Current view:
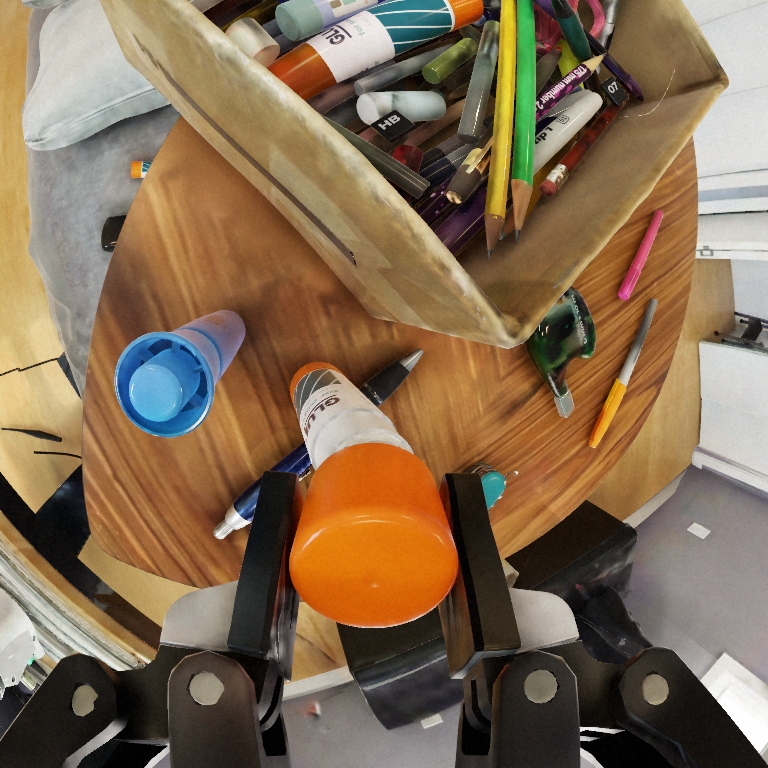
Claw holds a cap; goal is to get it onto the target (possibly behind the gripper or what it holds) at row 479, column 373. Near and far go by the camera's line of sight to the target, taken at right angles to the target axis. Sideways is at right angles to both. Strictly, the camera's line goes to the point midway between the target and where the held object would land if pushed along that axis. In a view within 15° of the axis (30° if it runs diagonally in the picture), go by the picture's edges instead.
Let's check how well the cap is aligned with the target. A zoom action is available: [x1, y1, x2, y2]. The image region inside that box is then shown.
[250, 330, 540, 620]
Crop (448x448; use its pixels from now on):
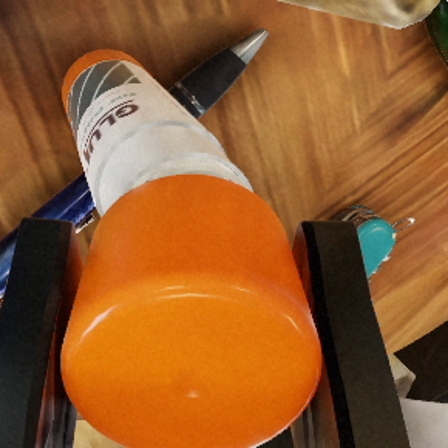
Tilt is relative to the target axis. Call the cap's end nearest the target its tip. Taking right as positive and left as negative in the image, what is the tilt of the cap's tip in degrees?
13°
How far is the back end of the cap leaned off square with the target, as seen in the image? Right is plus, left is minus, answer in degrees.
-13°
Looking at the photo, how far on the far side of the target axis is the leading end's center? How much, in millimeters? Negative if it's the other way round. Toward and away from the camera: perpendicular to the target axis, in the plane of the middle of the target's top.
-3
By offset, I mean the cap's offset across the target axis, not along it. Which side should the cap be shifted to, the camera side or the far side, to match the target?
The far side, 3 mm.
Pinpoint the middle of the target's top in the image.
[190, 230]
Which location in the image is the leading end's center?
[190, 262]
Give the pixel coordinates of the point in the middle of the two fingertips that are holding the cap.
[189, 265]
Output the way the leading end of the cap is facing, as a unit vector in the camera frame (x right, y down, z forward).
[-0.06, -0.24, 0.97]
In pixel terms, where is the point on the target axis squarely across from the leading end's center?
[216, 269]
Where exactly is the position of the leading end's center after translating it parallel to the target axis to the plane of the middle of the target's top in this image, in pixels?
[166, 223]
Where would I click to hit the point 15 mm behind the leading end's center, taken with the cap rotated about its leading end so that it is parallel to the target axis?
[226, 323]
